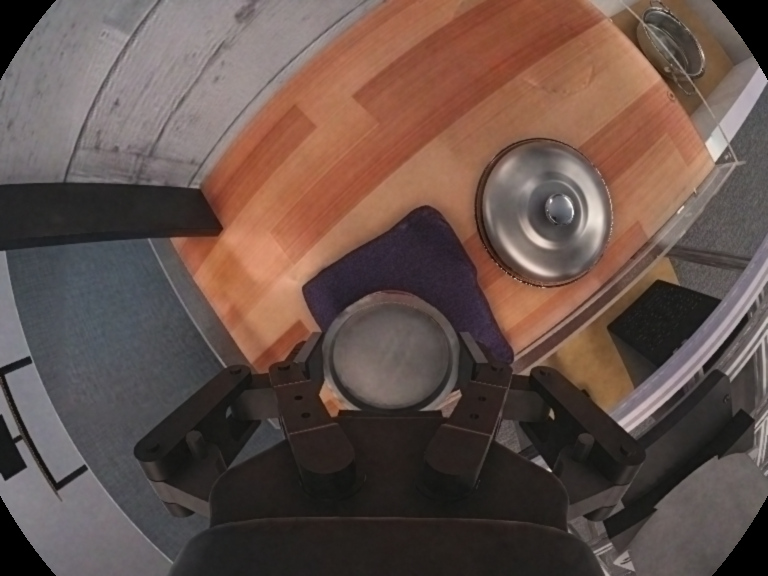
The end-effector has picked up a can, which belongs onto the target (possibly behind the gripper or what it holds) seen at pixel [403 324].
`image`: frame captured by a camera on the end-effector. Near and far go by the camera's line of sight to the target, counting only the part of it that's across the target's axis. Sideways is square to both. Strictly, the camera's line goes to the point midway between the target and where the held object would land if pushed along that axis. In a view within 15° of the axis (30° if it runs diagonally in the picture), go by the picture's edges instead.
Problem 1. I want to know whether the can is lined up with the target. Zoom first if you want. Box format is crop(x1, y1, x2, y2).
crop(210, 110, 610, 510)
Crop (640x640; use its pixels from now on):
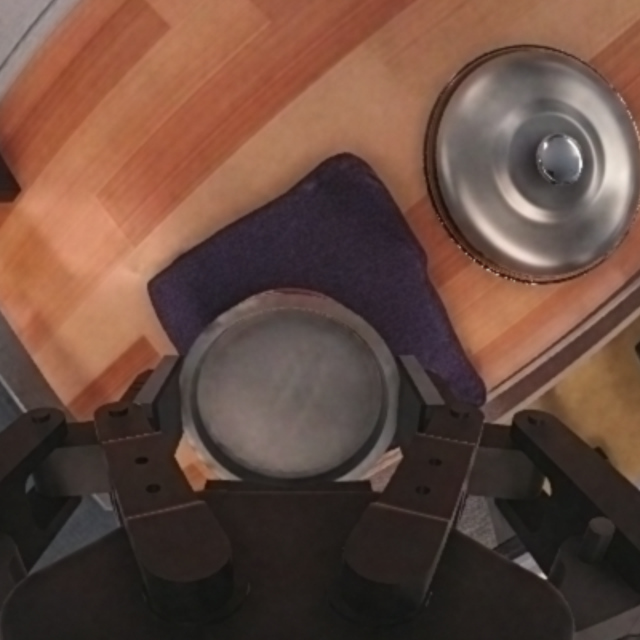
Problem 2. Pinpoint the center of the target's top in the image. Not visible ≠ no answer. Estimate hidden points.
[309, 343]
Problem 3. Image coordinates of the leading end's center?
[289, 373]
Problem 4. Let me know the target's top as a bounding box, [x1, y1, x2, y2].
[133, 141, 492, 498]
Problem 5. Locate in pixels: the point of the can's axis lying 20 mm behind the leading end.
[289, 393]
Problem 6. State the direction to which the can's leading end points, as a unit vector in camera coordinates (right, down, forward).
[0.03, -0.14, 0.99]
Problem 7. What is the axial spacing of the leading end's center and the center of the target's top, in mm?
9.9
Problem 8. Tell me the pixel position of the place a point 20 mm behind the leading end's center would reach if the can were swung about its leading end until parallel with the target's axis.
[277, 395]
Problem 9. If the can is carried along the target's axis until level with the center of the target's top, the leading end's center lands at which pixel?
[295, 363]
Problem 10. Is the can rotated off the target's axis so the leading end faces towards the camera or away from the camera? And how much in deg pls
7° away
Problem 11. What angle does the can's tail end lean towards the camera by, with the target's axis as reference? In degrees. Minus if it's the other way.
+7
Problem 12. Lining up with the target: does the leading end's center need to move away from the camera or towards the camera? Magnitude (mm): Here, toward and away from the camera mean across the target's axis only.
9.6 mm towards
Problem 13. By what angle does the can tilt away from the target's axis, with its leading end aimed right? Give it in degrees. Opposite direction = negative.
-8
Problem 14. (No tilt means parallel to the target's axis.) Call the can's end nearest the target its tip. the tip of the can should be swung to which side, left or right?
right
